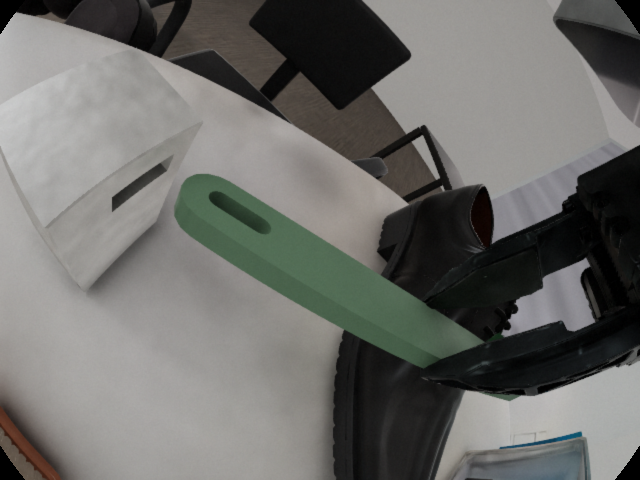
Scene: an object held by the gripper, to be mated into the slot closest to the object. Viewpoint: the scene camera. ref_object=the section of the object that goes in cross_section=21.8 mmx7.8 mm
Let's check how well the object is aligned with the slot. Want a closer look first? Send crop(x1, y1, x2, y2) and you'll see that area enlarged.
crop(20, 40, 400, 420)
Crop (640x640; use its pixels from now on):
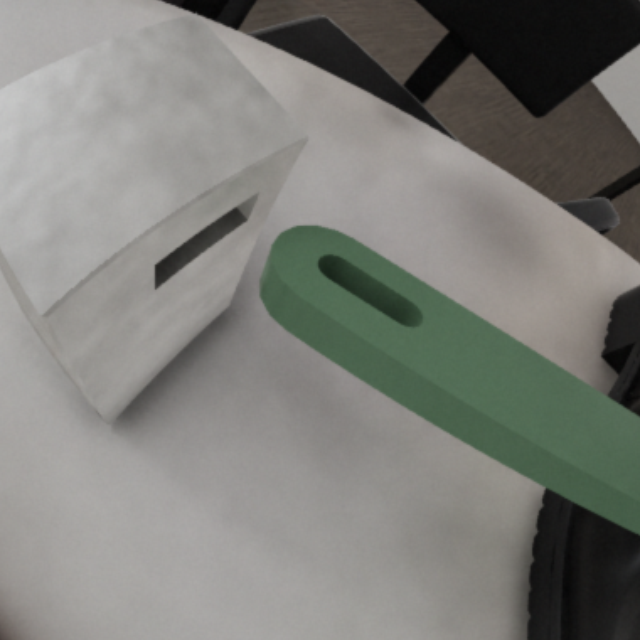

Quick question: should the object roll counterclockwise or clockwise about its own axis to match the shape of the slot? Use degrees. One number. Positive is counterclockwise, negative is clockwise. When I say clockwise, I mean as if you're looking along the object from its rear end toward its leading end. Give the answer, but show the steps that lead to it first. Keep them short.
Across its leading end, its midline runs from (268, 267) to (281, 232)
Matched to the slot, that would run from (271, 263) to (277, 235)
So it's rolled about 17° clockwise
=> 17

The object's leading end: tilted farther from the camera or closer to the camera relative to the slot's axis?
farther

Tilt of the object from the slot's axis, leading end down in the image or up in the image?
down

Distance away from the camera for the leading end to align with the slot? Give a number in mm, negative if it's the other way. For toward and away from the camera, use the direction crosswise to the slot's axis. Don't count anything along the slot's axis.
0.1

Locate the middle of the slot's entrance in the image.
(206, 238)

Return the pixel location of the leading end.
(274, 250)

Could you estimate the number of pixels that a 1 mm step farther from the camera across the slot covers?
1.8

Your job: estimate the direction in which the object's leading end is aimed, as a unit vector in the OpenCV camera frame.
[-0.81, -0.52, -0.26]

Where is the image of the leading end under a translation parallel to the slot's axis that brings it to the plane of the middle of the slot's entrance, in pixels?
(237, 208)
